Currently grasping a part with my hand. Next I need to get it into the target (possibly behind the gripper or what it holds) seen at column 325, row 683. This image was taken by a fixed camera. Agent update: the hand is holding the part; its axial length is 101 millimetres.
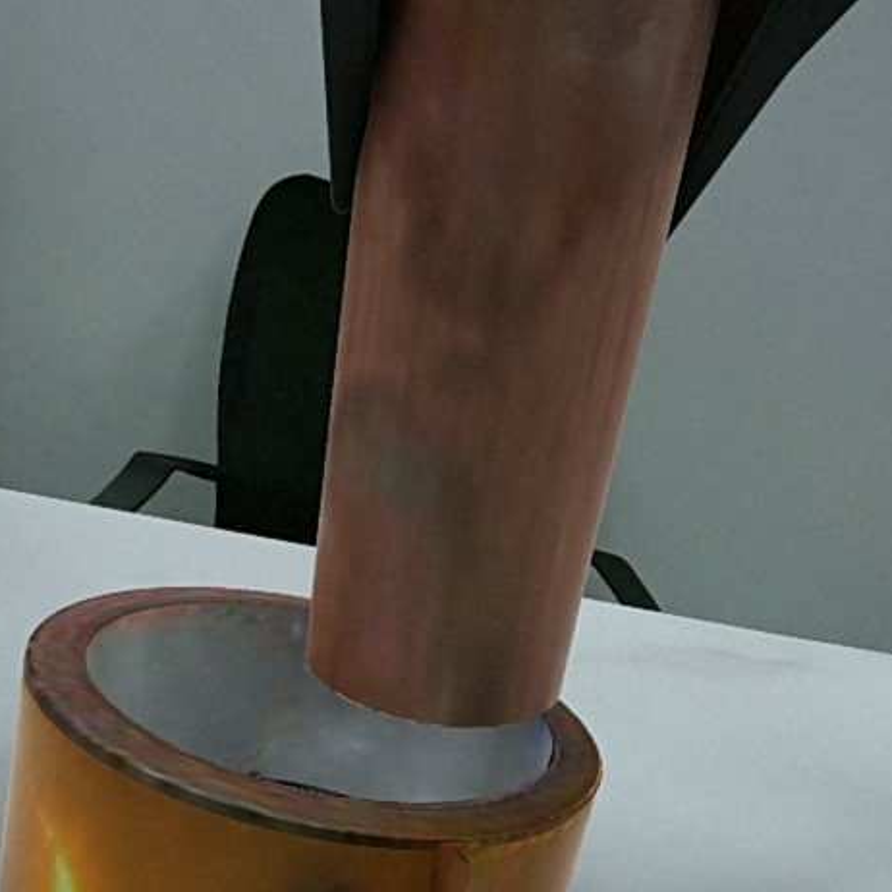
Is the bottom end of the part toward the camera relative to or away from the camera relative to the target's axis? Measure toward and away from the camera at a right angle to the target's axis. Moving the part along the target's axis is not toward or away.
Away
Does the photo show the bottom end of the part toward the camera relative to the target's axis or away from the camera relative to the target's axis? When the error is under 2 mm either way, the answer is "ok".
Away
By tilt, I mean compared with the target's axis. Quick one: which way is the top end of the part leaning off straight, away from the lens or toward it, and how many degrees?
Toward the lens, 6°
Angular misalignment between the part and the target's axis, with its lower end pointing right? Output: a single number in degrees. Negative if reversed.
+5
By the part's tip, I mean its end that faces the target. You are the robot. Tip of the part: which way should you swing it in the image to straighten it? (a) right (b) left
b
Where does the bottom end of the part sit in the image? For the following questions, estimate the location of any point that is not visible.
(432, 667)
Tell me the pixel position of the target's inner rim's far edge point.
(351, 621)
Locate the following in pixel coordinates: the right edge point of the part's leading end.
(559, 686)
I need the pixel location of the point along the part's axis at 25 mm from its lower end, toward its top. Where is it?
(454, 525)
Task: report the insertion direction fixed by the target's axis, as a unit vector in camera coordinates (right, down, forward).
[-0.22, 0.94, 0.27]
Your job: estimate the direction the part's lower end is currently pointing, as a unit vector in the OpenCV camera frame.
[-0.12, 0.93, 0.36]
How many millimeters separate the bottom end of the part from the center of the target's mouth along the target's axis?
6 mm
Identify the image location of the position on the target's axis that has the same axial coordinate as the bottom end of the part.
(332, 652)
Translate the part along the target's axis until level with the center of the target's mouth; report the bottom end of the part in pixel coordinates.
(424, 697)
